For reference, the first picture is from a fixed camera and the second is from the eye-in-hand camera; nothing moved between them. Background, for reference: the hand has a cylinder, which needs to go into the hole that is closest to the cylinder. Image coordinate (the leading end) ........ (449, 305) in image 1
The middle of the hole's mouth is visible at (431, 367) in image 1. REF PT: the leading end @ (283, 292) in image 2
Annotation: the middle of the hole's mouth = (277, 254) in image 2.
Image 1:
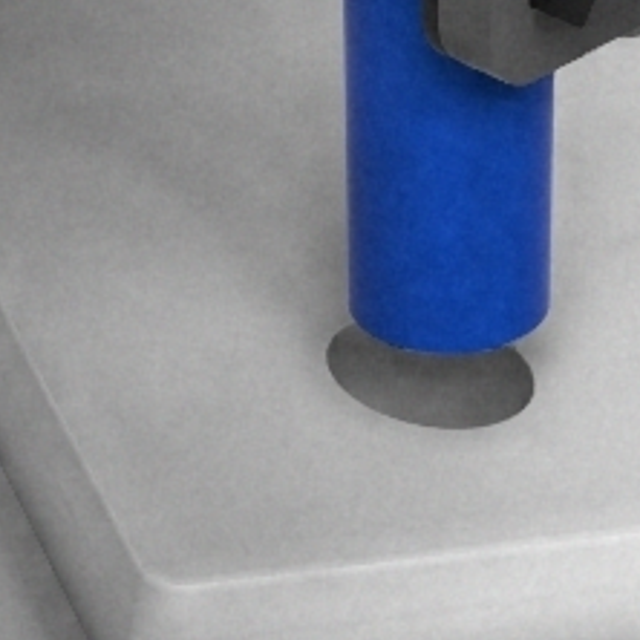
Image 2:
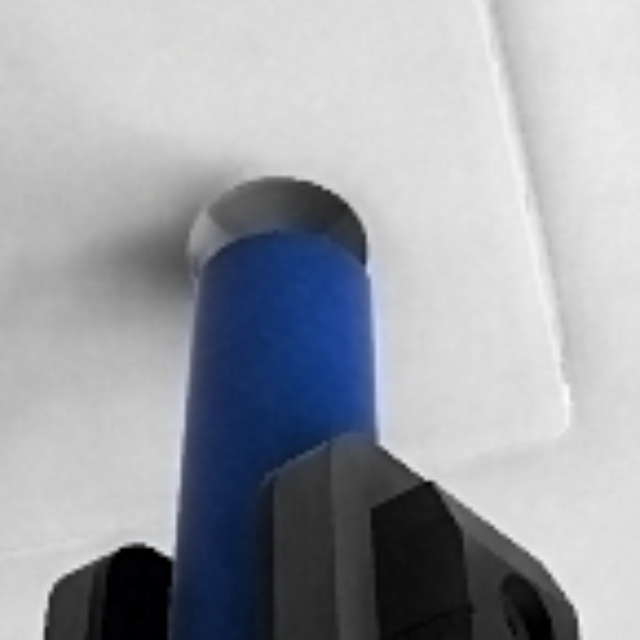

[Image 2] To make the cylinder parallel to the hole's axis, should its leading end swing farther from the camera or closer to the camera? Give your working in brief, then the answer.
If it were straight, the cylinder would be seen about 36° from end-on
It's seen about 46° from end-on
Its rear end leans 46 - 36 = 10° farther from the camera, so its leading end points closer to the camera
Final answer: farther
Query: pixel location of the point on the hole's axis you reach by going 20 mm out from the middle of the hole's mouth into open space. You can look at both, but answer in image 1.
(475, 155)
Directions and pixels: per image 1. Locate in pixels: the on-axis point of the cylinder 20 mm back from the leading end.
(449, 84)
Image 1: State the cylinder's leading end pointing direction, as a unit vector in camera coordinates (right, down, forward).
[-0.07, 0.87, 0.50]
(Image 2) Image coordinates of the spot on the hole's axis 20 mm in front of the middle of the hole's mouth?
(279, 391)
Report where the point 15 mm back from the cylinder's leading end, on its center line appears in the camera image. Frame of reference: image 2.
(281, 421)
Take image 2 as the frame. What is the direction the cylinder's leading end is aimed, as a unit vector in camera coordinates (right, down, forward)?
[0.01, -0.68, 0.73]
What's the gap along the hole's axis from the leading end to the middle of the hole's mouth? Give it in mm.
6.4 mm
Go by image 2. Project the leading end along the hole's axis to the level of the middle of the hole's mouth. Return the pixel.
(282, 252)
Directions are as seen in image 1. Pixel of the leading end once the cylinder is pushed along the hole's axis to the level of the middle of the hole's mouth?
(435, 371)
